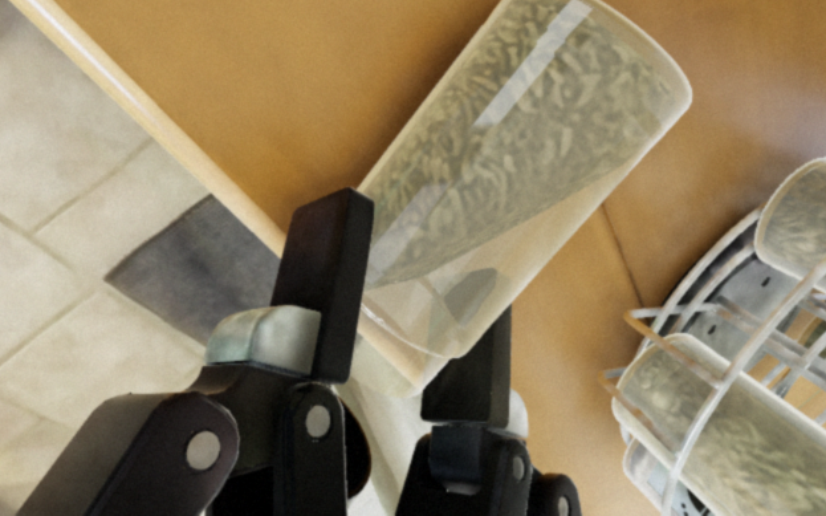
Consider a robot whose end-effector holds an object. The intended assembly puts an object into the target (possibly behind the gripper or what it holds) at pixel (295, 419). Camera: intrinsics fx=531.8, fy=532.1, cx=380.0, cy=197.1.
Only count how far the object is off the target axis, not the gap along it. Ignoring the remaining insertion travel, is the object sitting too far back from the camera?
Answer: Yes.
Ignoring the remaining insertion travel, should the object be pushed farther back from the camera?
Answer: No.
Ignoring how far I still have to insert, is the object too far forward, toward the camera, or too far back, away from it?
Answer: It's too far back.
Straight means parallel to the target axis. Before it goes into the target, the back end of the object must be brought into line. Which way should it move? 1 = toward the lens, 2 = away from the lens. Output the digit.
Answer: 2
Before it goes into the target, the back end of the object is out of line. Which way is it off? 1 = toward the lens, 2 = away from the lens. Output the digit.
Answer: 1
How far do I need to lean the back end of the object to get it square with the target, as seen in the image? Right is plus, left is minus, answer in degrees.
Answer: -4°
